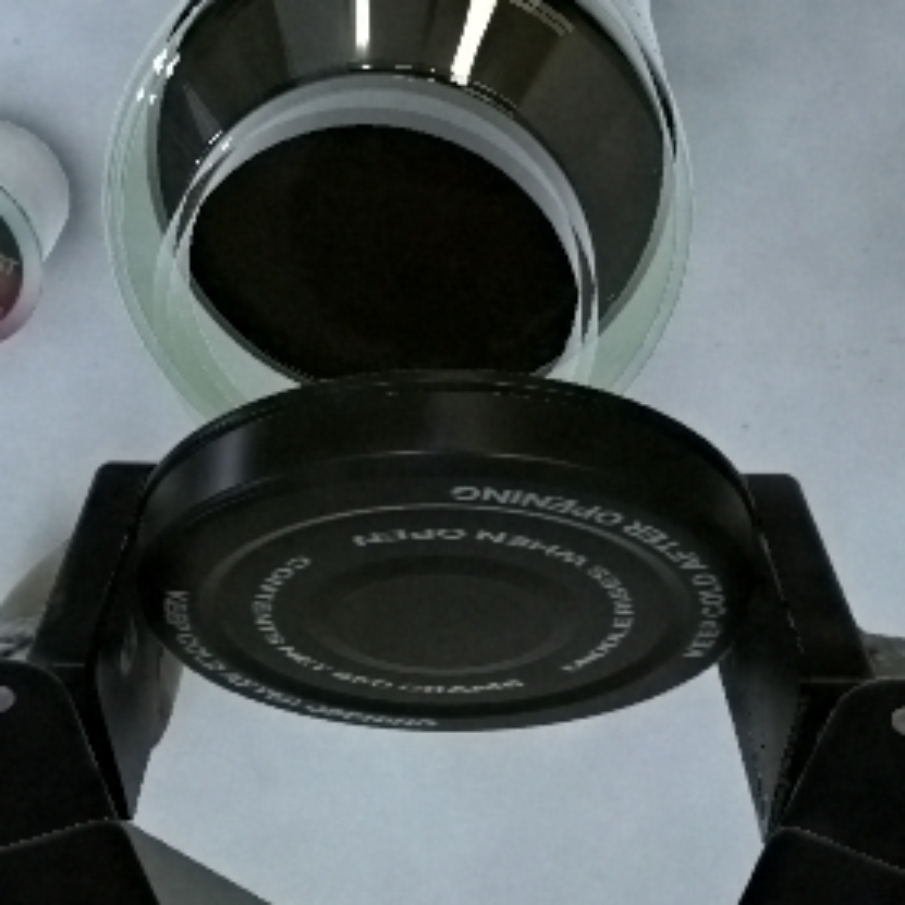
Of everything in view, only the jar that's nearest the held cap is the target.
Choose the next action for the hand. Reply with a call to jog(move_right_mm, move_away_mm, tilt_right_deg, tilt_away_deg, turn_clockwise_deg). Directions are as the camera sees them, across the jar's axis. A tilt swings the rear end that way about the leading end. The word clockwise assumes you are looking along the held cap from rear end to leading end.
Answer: jog(-12.5, -3.4, -6, -26, 0)

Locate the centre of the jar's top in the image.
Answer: (371, 331)

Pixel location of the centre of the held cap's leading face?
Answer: (442, 545)

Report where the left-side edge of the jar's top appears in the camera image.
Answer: (149, 297)

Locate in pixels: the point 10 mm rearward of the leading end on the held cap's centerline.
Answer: (441, 627)

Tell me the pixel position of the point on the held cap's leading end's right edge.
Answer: (741, 563)

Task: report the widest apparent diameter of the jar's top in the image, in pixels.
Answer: 452 px

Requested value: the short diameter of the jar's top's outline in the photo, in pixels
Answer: 408 px

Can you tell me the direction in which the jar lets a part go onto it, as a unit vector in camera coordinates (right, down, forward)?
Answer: [0.10, -0.59, 0.80]

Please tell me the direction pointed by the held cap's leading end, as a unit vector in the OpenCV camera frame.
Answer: [0.03, -0.89, 0.46]

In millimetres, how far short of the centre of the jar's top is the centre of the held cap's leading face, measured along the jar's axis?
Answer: 42.2 mm

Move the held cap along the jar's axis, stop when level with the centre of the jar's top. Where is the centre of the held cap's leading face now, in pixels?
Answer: (459, 368)

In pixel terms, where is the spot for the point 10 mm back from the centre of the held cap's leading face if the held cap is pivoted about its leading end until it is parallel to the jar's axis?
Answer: (436, 600)
